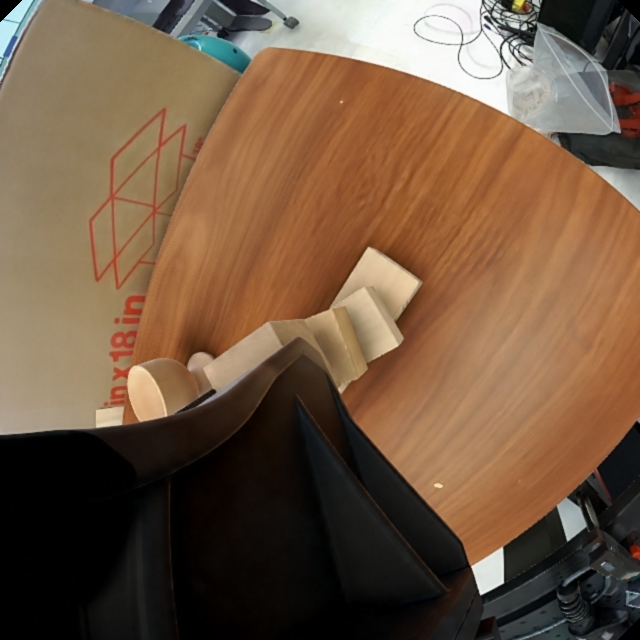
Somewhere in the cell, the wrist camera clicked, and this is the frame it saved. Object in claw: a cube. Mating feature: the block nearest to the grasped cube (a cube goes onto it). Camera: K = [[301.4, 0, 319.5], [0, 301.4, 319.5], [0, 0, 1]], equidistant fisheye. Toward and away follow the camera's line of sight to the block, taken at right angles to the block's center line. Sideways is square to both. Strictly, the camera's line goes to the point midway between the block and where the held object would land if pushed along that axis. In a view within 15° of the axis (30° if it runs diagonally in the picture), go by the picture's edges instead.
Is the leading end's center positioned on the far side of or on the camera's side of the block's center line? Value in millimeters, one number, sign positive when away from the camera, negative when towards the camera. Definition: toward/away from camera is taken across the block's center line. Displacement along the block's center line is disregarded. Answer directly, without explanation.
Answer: +6.9

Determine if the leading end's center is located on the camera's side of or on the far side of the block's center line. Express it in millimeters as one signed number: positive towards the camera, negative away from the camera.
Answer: -6.9

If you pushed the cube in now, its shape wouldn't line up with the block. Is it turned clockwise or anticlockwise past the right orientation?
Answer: It's turned anticlockwise past it.

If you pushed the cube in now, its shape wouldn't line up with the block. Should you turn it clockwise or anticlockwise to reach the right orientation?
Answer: Turn it clockwise.

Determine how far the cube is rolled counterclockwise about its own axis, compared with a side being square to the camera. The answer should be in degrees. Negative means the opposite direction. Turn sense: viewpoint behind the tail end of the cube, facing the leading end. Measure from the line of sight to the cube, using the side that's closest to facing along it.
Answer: +3.5

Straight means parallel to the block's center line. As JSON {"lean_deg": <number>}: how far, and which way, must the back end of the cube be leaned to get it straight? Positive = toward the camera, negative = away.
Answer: {"lean_deg": -9.2}
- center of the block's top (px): (313, 354)
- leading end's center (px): (291, 370)
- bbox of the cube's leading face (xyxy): [245, 318, 342, 417]
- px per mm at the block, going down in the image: 2.5
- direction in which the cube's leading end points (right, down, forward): [0.30, -0.04, 0.95]
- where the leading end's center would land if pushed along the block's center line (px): (302, 364)
